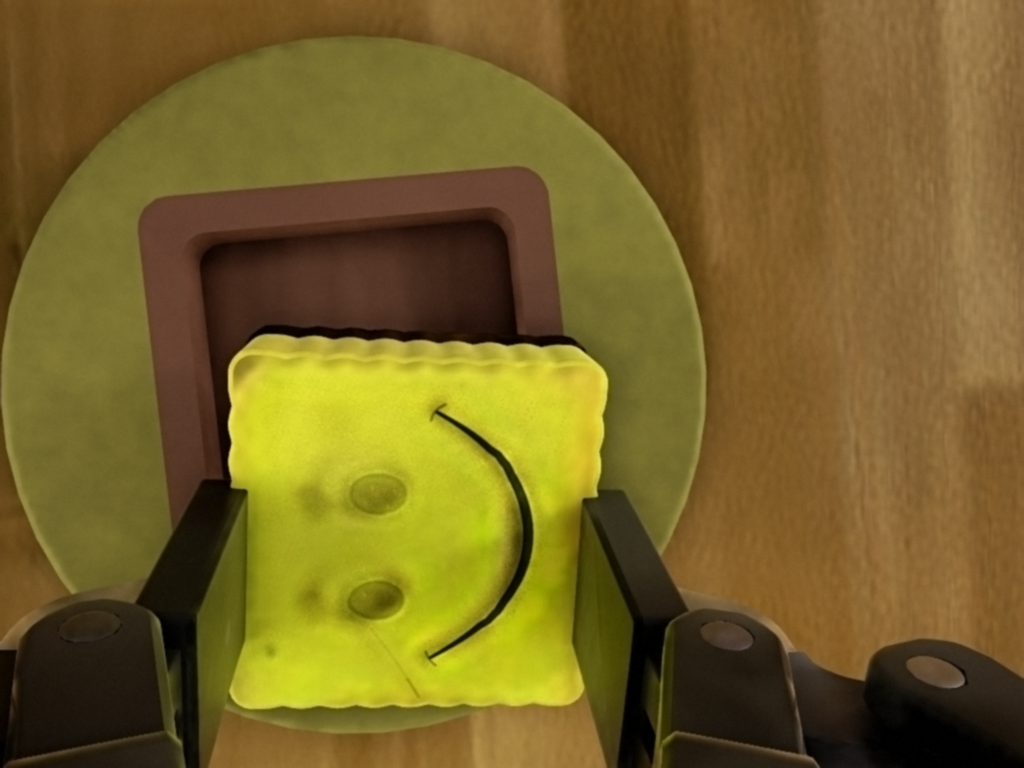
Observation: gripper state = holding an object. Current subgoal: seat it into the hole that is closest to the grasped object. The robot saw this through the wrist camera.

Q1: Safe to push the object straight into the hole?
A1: Not yet. Tilt the object's back end 11° toward the top of the picture, pivoting on its leading end. Roll it 8° anticlockwise, as seen from its back end. Move the object 7.9 mm to the left and 16.8 mm toward the top of the picture. Then slide it straight in.

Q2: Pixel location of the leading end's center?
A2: (415, 492)

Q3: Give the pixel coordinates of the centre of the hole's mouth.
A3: (367, 385)

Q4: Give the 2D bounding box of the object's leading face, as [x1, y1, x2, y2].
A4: [247, 322, 586, 645]

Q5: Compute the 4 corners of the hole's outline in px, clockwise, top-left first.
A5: (178, 234), (512, 204), (547, 530), (217, 572)

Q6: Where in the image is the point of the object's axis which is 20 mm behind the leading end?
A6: (417, 536)

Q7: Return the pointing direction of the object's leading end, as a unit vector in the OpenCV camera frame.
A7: [-0.11, -0.19, 0.97]

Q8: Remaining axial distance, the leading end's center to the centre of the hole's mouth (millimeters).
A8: Unclear when looking along the axis: roughly 3 to 20 mm. A side view would help.

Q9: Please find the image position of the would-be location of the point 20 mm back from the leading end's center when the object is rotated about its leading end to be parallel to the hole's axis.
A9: (415, 510)

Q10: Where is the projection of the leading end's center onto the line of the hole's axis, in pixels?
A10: (364, 386)

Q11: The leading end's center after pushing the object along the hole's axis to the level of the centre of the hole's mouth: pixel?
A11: (415, 487)
